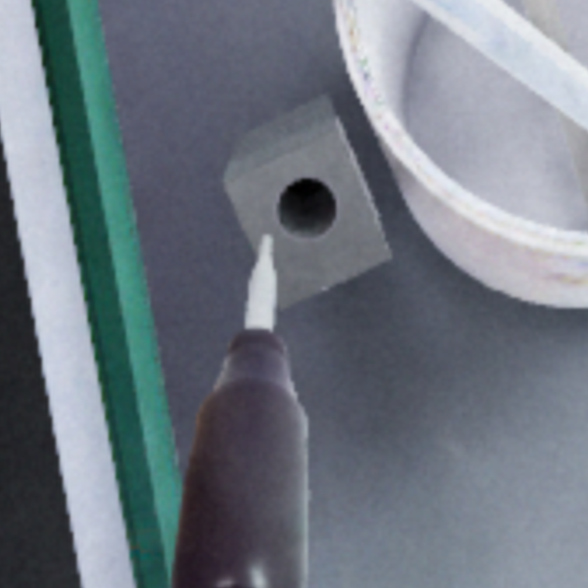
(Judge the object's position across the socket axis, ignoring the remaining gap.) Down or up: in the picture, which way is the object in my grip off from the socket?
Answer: down

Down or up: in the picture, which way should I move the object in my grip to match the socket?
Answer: up

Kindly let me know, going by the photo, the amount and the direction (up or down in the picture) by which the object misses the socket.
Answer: Down, 2.6 mm

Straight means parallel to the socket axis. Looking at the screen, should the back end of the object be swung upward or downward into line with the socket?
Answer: upward

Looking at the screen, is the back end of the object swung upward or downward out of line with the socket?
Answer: downward

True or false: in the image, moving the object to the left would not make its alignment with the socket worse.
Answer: False

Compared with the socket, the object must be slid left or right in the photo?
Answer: Right
